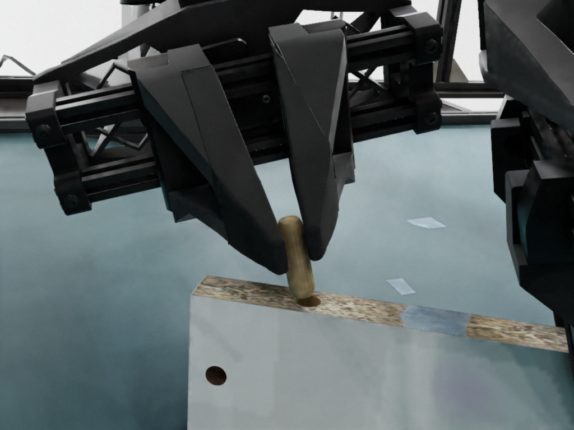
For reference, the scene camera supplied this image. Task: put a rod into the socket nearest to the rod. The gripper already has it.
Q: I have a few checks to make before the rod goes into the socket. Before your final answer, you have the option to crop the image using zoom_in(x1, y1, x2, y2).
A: zoom_in(240, 200, 400, 360)
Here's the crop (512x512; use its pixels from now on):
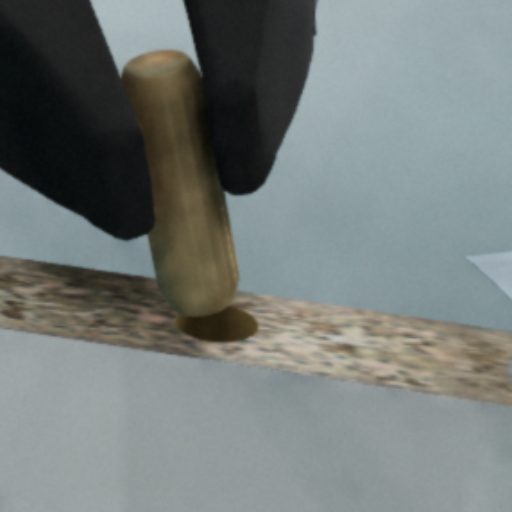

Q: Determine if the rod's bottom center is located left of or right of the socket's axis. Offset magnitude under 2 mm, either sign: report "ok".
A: ok

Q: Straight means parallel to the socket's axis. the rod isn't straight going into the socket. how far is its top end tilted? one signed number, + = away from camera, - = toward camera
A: -3°

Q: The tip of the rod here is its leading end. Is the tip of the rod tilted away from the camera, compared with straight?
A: Yes

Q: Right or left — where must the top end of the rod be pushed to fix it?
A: It must be pushed to the right.

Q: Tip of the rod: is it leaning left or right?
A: Right.

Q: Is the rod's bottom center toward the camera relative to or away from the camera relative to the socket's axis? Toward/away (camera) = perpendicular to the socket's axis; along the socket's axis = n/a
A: Toward

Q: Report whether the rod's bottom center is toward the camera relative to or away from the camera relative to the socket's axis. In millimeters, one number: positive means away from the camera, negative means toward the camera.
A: -2.1

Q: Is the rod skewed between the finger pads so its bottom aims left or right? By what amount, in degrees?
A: 0°

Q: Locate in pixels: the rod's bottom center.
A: (203, 301)

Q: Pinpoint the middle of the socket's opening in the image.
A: (216, 323)

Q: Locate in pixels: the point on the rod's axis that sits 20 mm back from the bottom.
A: (165, 109)

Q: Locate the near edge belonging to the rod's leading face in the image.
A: (201, 320)

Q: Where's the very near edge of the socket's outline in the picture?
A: (214, 343)

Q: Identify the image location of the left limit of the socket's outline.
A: (174, 319)

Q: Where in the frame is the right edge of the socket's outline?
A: (258, 328)

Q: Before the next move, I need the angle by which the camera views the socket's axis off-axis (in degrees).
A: 63°

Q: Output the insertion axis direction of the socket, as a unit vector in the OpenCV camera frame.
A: [-0.08, 0.94, 0.34]

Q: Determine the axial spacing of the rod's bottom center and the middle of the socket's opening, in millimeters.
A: 3.2 mm

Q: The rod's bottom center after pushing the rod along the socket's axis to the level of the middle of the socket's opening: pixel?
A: (200, 332)

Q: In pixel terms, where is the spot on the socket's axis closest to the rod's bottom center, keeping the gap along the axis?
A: (219, 293)
